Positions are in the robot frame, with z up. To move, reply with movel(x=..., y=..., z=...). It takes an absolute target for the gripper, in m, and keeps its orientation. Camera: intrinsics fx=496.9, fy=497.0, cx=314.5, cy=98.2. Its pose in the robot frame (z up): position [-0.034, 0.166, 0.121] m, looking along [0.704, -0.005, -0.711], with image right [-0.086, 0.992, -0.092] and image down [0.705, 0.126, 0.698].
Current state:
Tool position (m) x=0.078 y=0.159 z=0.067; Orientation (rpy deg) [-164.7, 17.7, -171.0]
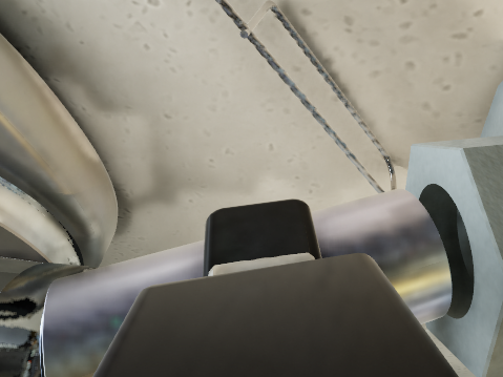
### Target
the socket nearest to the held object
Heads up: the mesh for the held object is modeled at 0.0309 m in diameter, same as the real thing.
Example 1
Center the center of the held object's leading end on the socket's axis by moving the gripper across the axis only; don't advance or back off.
movel(x=0.078, y=0.159, z=0.067)
